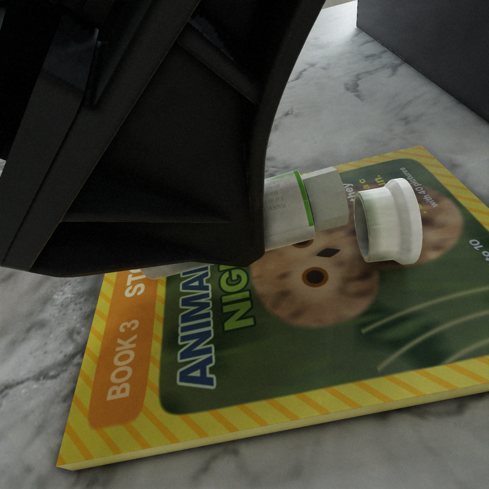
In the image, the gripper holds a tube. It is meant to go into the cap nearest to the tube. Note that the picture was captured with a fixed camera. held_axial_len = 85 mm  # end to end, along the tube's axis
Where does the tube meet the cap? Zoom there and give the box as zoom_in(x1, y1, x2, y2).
zoom_in(250, 70, 480, 300)
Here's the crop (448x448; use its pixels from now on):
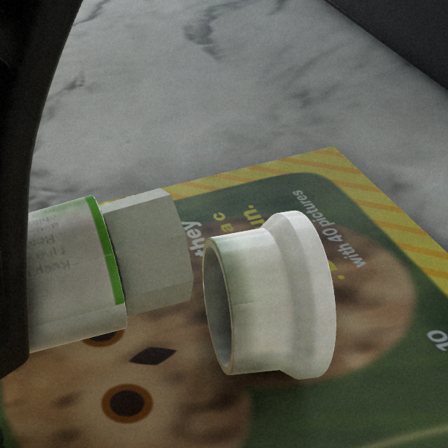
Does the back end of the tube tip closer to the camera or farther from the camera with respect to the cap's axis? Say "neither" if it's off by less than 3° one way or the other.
closer
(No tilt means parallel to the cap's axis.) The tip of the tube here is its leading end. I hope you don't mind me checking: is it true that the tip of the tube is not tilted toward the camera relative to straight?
Yes
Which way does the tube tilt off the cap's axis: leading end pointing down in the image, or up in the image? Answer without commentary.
up
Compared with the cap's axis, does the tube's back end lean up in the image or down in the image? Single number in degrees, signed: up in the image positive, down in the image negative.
-6.4
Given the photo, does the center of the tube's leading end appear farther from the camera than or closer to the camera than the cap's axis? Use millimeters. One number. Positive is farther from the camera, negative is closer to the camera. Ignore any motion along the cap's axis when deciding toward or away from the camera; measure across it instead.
-2.0
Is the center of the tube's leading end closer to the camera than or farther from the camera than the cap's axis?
closer
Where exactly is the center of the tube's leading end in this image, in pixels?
(175, 243)
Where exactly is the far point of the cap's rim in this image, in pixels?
(206, 305)
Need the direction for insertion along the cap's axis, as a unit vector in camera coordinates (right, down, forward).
[0.97, -0.14, -0.19]
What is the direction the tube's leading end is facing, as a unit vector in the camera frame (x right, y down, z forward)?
[0.96, -0.25, -0.13]
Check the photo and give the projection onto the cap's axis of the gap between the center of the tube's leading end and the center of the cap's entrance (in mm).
6.7 mm
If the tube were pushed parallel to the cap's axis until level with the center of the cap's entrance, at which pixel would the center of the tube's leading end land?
(209, 238)
